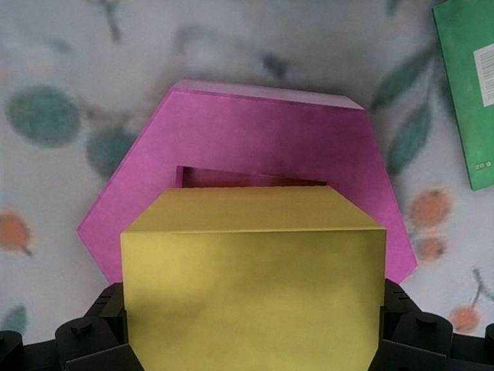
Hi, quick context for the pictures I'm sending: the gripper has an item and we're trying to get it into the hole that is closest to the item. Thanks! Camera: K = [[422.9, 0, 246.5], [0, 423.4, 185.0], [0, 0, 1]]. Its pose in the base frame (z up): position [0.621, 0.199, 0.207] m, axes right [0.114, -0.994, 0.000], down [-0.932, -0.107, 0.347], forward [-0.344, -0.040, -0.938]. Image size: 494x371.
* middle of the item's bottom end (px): (250, 267)
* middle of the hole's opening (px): (249, 249)
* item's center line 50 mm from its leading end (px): (252, 323)
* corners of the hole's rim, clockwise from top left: (176, 165), (341, 183), (313, 321), (167, 307)
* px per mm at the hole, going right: 2.2
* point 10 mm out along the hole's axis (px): (249, 260)
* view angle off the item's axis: 20°
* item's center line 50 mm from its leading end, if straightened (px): (251, 348)
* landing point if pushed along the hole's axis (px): (250, 256)
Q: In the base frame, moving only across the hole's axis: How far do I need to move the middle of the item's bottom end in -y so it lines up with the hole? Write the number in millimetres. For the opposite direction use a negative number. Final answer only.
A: -0.7
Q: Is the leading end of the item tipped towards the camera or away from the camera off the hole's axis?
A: away
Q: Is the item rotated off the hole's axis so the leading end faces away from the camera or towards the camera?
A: away
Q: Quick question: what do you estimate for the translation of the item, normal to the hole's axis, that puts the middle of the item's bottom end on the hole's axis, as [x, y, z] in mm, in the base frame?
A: [3.9, 0.7, 0.0]
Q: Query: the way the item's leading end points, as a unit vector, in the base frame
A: [-0.19, -0.02, -0.98]
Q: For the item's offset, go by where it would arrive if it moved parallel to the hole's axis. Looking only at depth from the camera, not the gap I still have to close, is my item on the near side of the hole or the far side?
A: It's on the far side.
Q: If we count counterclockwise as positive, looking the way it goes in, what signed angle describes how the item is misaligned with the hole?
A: 7°
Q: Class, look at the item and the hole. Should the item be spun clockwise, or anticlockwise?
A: clockwise
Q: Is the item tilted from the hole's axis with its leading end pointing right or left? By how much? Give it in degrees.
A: 0°
